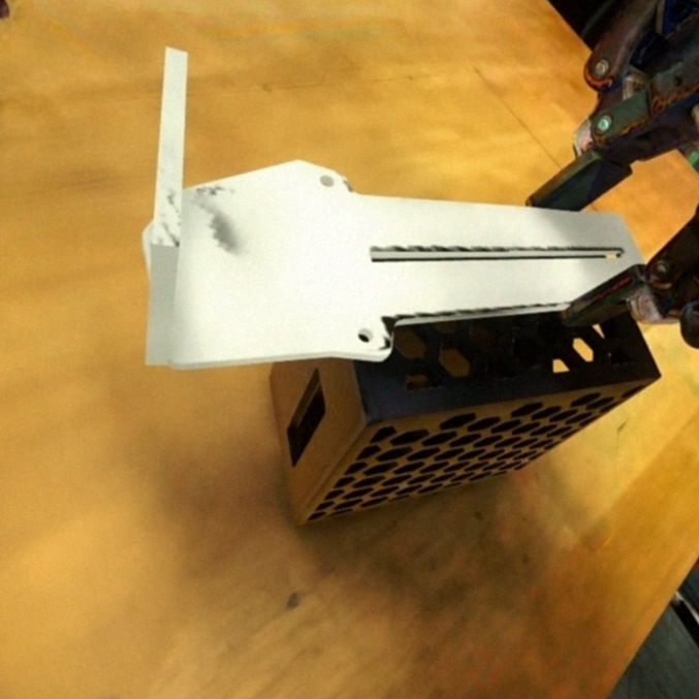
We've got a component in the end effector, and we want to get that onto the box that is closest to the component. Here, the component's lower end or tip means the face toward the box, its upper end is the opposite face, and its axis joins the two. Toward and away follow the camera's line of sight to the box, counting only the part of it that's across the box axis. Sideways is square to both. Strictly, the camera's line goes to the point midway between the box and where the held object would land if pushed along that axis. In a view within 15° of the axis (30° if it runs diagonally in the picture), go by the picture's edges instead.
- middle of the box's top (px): [512, 305]
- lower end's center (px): [465, 268]
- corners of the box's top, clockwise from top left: [323, 217], [597, 234], [664, 376], [371, 423]
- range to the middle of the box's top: 22.2 cm
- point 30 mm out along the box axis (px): [550, 262]
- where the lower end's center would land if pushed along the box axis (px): [434, 312]
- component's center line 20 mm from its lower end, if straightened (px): [491, 230]

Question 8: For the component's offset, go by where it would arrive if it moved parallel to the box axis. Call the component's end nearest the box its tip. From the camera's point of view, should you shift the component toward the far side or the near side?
The far side

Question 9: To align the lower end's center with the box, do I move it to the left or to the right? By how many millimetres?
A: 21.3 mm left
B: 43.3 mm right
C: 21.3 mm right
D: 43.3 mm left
C

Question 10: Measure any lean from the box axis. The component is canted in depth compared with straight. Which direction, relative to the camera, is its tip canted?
Away from the camera

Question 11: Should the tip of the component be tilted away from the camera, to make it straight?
No

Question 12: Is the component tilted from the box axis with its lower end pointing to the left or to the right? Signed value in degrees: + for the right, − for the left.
-4

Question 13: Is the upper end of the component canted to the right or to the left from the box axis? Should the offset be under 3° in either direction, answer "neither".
right
